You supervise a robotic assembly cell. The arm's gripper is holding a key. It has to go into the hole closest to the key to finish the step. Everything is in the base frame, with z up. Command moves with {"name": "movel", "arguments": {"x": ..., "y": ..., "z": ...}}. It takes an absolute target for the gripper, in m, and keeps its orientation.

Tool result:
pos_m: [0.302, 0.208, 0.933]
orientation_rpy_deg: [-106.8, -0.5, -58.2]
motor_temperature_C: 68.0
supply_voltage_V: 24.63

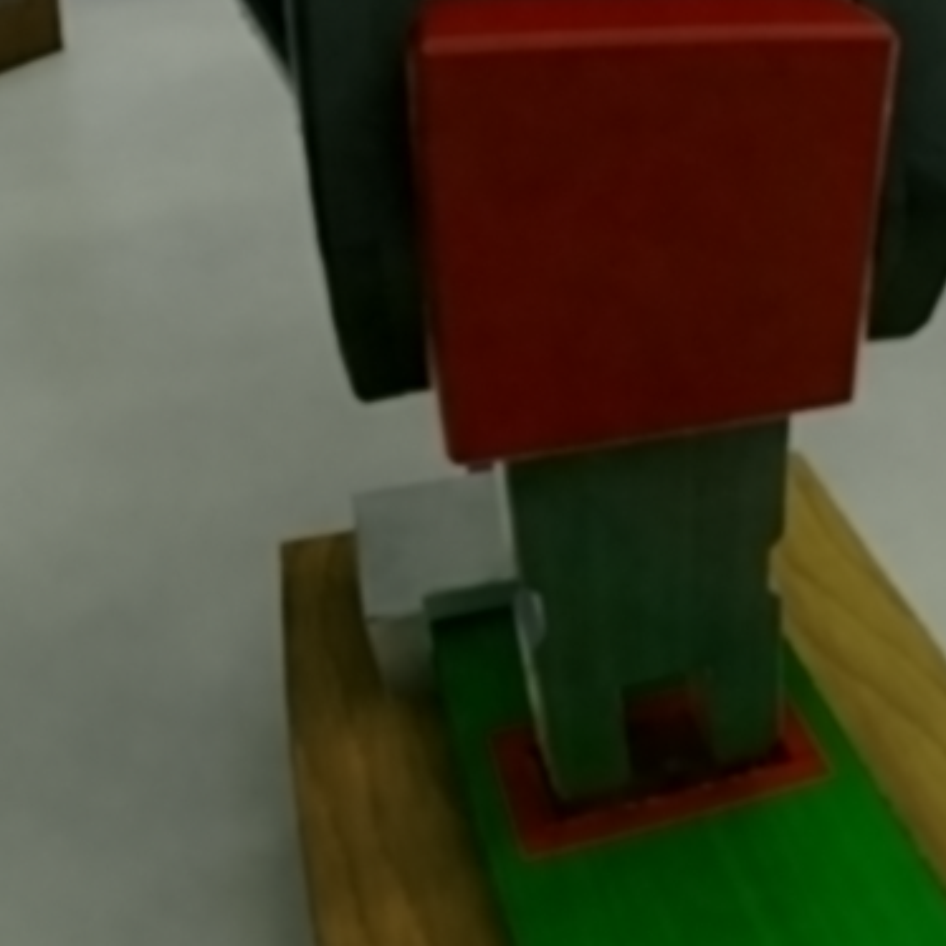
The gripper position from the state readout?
[0.302, 0.208, 0.933]
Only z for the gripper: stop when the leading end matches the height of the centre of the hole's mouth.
{"name": "movel", "arguments": {"x": 0.302, "y": 0.208, "z": 0.932}}
